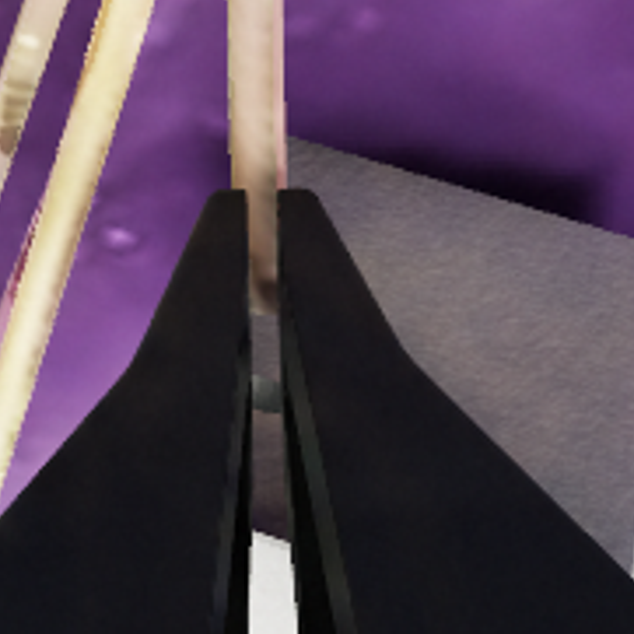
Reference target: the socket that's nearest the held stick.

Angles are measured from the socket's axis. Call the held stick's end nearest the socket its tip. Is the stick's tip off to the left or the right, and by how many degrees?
The right, 11°

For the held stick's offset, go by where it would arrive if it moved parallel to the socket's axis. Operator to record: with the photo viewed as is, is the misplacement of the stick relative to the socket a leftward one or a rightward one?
Leftward

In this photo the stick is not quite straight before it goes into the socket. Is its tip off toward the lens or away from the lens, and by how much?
Toward the lens, 2°

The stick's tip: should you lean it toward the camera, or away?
away
